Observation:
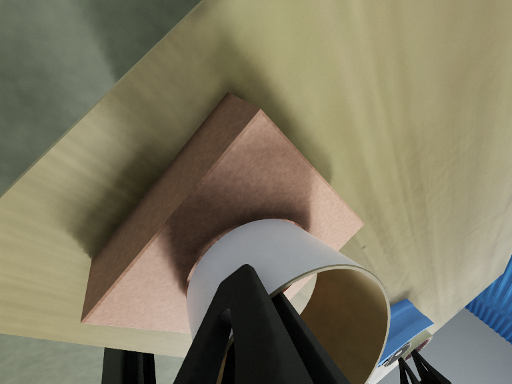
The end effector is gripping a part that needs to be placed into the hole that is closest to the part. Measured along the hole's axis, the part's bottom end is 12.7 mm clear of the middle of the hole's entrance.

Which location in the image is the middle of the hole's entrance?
(253, 273)
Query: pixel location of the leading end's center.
(260, 287)
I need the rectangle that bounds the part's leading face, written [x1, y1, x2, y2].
[186, 219, 319, 351]
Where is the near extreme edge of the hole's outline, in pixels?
(231, 231)
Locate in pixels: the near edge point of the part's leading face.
(228, 232)
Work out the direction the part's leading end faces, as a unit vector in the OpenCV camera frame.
[-0.39, -0.22, 0.89]
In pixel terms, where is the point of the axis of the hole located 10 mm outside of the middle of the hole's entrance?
(261, 286)
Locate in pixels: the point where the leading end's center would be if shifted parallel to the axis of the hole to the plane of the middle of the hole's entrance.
(251, 270)
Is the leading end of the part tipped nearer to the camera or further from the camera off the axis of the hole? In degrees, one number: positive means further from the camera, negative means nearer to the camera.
16.6
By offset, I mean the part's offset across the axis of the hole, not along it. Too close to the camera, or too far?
Too close.
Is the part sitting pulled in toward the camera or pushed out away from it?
Pulled in toward the camera, 4 mm.
